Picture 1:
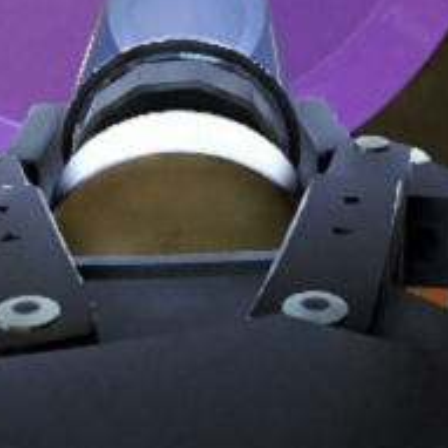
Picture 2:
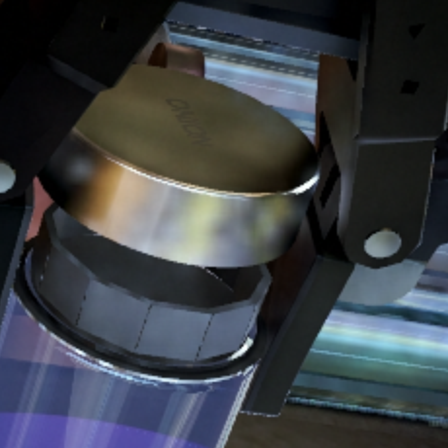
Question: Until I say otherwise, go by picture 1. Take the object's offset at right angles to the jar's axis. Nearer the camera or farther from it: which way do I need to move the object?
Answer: Nearer the camera.
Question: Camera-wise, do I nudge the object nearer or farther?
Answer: nearer
